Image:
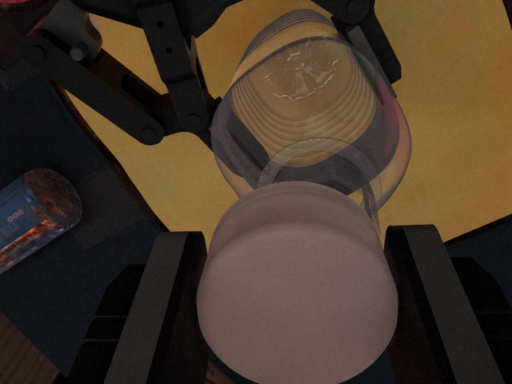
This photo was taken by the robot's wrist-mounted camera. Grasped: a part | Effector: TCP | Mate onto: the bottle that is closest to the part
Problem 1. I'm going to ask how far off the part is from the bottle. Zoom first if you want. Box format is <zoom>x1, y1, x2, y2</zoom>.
<zoom>100, 74, 410, 384</zoom>
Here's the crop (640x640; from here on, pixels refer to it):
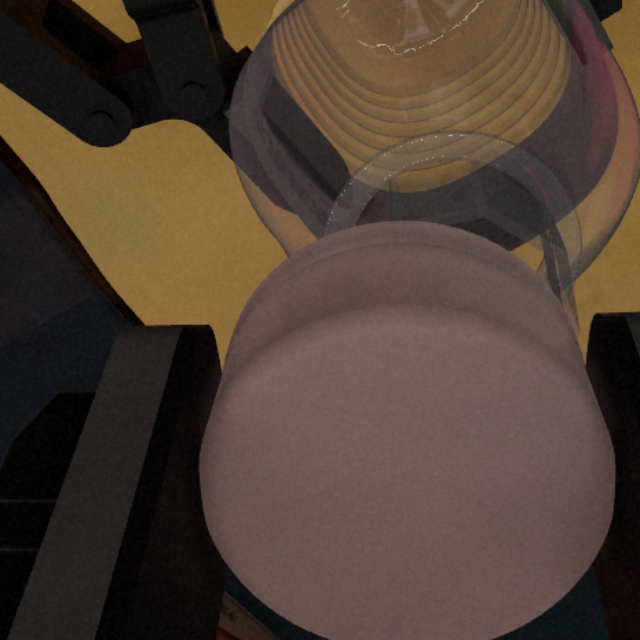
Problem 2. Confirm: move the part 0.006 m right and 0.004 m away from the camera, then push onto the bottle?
Yes. It's already straight, so go ahead.
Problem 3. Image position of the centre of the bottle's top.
(460, 315)
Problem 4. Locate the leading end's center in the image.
(401, 382)
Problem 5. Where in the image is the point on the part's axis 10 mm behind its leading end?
(403, 447)
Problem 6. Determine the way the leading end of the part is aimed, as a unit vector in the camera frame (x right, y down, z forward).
[0.06, -0.39, 0.92]
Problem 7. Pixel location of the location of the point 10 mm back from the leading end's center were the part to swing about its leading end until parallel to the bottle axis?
(403, 450)
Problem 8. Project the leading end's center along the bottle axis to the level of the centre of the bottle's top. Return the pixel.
(399, 288)
